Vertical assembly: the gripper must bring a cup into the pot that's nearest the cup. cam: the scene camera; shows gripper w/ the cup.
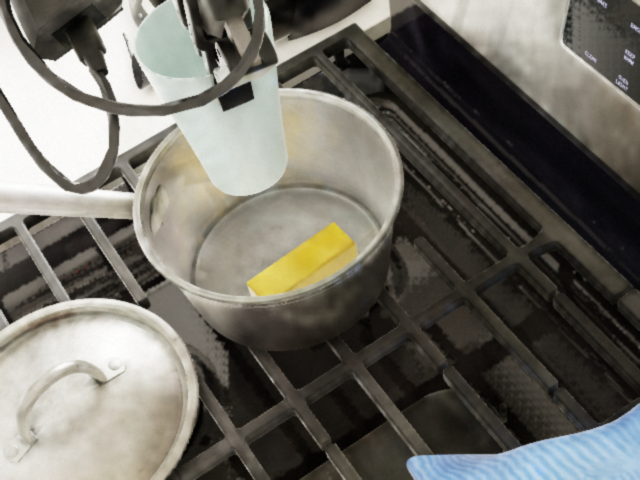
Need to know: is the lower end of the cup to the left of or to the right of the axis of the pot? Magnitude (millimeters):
Left, 7.4 mm
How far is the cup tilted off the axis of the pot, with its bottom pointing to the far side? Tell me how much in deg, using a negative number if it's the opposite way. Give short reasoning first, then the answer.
Bottom at [249, 167]
50 mm back along its center line: [231, 117]
If it were straight, that would be at [234, 120]
The difference has a component of 3.2 px to the far side
At about 1.07 px/mm, that's 3.2 / 1.07 = 3.0 mm
Its rear end leans asin(3.0 / 50) = 3° that way, so its bottom points to the near side
Final answer: -3
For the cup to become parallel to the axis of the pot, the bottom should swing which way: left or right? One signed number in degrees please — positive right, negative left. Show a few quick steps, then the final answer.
Bottom at [249, 167]
50 mm back along its center line: [231, 117]
If it were straight, that would be at [234, 120]
The difference has a component of 2.1 px left
At about 1.47 px/mm, that's 2.1 / 1.47 = 1.4 mm
Its rear end leans asin(1.4 / 50) = 2° that way, so its bottom points right
Final answer: -2
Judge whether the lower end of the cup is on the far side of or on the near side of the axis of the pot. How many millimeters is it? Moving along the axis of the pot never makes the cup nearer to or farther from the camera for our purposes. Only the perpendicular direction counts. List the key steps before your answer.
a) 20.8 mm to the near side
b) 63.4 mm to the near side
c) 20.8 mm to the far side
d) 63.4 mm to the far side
Bottom at [249, 167], pot at [266, 187]
Gap along the axis ≈ 2.7 mm
Pushed straight in, it lands at [249, 169]
Its miss has a component of 22.3 px to the far side
Scale that way ≈ 1.07 px/mm
Offset = 22.3 / 1.07 = 20.8 mm
Final answer: c
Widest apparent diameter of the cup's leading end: 78 px
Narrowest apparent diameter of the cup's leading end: 55 px
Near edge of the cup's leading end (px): [257, 194]
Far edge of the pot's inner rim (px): [239, 99]
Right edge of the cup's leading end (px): [286, 155]
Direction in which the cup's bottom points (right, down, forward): [0.19, 0.62, 0.76]
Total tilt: 4 degrees
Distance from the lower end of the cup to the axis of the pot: 22.2 mm
